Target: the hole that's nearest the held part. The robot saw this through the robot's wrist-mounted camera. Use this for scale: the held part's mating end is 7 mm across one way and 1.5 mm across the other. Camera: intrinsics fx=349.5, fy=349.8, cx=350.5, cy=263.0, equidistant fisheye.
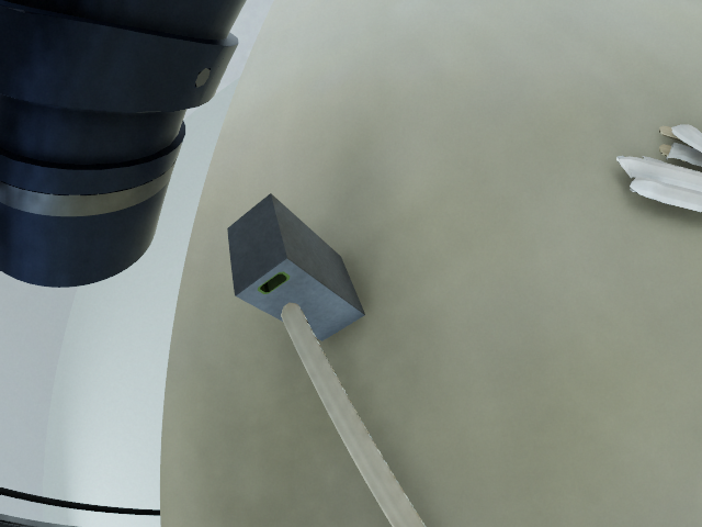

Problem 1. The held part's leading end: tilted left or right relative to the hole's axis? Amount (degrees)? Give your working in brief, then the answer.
Leading end at (287, 305)
50 mm back along its center line: (361, 447)
If it were straight, that would be at (331, 458)
The difference has a component of 31.5 px right
At about 3.92 px/mm, that's 31.5 / 3.92 = 8.0 mm
Its rear end leans asin(8.0 / 50) = 9° that way, so its leading end points left
So: left, 9°
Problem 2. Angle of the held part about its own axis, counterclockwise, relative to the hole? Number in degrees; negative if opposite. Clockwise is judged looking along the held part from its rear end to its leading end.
-6
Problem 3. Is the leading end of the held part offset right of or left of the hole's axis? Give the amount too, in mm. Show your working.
Leading end at (287, 305), hole at (273, 283)
Gap along the axis ≈ 10.8 mm
Pushed straight in, it lands at (281, 280)
Its miss has a component of 8.0 px right
Scale that way ≈ 2.92 px/mm
Offset = 8.0 / 2.92 = 2.7 mm
So: right, 2.7 mm
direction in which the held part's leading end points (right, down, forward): [-0.46, -0.67, 0.59]
